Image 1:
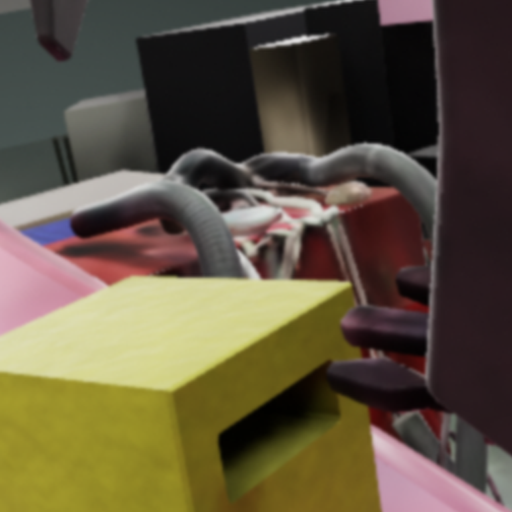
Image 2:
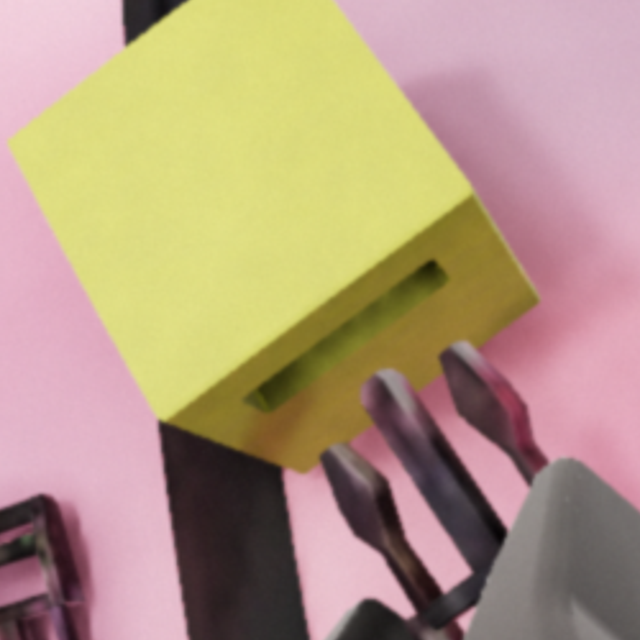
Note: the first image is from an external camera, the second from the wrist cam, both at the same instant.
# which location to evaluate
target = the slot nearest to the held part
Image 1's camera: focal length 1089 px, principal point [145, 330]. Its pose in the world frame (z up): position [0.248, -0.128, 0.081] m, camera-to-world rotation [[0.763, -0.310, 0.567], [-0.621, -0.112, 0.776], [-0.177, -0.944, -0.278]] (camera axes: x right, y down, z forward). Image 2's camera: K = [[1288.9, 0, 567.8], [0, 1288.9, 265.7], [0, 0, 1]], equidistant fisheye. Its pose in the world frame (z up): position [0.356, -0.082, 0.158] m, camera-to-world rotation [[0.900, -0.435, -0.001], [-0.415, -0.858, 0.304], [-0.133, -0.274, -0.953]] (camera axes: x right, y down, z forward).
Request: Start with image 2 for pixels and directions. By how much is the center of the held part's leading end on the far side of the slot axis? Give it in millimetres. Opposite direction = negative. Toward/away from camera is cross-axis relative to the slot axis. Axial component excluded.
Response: -13.1
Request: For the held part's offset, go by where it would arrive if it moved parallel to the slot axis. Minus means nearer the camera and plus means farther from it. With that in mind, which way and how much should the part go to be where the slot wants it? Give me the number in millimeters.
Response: +13.1 mm
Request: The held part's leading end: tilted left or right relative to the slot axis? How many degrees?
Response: 1° right
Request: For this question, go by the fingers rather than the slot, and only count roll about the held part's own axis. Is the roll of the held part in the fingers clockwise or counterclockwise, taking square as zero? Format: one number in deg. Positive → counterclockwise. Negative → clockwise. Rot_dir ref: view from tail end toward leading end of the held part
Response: 2
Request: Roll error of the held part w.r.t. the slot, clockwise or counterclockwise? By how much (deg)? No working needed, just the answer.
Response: 21° counterclockwise
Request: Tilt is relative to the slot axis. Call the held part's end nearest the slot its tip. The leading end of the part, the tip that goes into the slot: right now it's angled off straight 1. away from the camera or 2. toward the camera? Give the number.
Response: 2
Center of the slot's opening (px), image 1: [283, 427]
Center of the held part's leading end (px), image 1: [348, 324]
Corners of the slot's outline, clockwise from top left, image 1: [216, 435], [332, 357], [341, 420], [229, 505]
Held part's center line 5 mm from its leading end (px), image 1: [388, 329]
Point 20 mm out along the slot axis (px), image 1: [438, 447]
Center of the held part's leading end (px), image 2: [375, 378]
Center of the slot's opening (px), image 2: [347, 339]
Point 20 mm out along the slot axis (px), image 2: [451, 492]
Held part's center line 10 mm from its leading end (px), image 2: [433, 466]
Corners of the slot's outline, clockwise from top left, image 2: [239, 400], [432, 257], [451, 280], [268, 414]
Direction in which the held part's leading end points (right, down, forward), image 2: [-0.56, -0.79, 0.24]
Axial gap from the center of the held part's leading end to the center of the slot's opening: 9.7 mm
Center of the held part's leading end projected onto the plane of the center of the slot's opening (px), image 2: [322, 298]
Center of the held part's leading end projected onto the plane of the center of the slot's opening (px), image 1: [276, 320]
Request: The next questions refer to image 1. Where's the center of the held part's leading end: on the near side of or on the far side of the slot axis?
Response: Near side
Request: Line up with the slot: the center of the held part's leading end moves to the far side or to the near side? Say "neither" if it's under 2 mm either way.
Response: Far side
